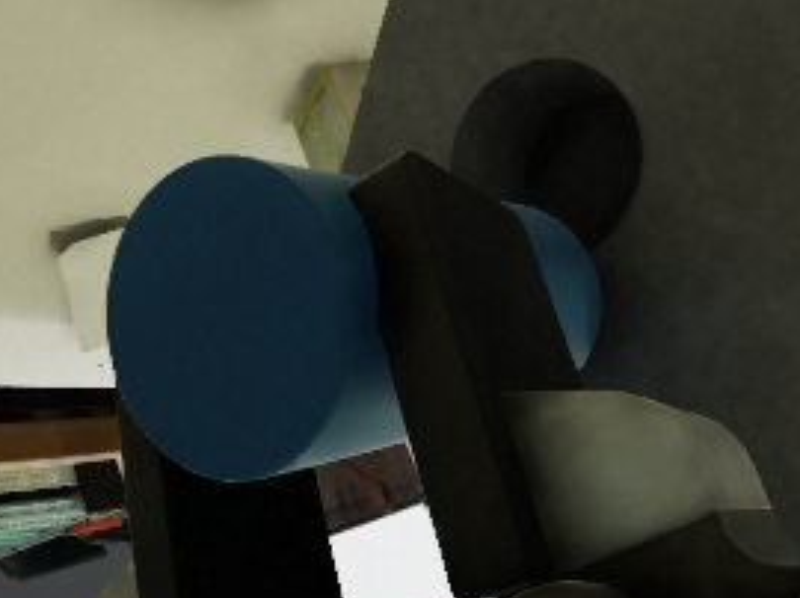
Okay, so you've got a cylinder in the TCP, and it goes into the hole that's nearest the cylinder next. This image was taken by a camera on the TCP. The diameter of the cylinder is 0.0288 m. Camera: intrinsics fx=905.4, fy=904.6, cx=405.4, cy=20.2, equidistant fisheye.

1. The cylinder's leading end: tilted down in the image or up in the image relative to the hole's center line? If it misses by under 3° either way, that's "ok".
ok
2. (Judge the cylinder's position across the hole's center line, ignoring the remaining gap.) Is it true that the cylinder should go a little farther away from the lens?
No
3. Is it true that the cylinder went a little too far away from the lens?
Yes
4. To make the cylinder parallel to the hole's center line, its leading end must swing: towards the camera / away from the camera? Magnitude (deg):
1.3° towards
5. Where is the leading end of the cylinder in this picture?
[504, 305]
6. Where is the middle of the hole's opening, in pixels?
[541, 159]
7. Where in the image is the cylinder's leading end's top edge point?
[520, 204]
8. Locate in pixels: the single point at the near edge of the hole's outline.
[641, 170]
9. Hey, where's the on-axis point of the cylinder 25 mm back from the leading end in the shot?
[413, 311]
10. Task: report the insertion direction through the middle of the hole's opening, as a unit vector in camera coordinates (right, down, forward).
[0.53, 0.27, 0.80]
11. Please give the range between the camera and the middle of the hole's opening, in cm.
13.0 cm
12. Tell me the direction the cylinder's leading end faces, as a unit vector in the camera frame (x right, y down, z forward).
[0.52, 0.24, 0.82]
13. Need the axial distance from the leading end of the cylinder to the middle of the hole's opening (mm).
2
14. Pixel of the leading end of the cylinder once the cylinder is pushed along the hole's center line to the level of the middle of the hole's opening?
[511, 305]
